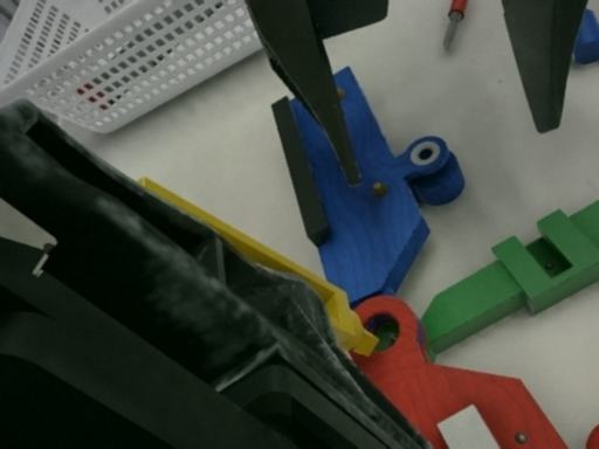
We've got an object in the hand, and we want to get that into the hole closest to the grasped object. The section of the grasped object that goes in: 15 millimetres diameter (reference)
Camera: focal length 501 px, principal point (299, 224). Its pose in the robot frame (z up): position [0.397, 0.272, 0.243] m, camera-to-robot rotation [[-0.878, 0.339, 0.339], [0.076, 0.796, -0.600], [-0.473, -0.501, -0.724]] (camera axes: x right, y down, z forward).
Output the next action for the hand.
Swing the object's back end 6 degrees right and 6 degrees up in the image, pivoting on its leading end. Move the object 3.7 mm right and 7.4 mm up in the image. Then push it straight in.
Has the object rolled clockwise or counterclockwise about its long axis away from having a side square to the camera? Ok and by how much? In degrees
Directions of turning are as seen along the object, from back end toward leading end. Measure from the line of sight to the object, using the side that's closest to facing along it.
Clockwise, 12 degrees
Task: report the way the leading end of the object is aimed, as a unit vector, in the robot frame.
[-0.12, -0.09, -0.99]
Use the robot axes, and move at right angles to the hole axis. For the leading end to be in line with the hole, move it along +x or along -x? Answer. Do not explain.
-x
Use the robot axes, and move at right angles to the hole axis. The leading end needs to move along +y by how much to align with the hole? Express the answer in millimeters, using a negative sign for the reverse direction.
-7.1
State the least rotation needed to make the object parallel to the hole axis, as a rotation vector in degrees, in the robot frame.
[5, -7, 0]
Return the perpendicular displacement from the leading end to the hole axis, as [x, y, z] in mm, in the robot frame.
[-4.3, -7.1, 0.0]
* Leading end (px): (364, 340)
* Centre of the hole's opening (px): (379, 331)
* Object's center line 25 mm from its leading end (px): (335, 327)
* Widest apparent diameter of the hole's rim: 41 px
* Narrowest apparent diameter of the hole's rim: 37 px
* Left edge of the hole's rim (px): (360, 334)
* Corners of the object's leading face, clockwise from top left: (358, 325), (380, 341), (370, 356), (349, 339)
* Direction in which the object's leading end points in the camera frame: [0.56, 0.38, 0.73]
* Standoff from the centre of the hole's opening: 10.3 mm
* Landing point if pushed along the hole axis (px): (373, 347)
